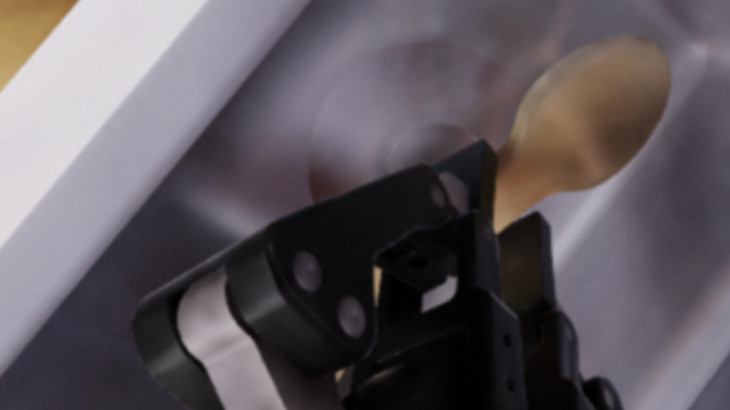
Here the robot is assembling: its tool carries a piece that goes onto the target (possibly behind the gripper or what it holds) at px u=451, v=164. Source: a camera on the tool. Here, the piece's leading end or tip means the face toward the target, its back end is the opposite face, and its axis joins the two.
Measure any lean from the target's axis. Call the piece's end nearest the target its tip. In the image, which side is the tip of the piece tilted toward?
Right
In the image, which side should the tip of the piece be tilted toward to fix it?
Left
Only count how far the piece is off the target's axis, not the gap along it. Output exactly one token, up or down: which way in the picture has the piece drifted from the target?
up
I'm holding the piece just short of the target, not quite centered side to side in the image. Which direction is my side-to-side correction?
Rightward.
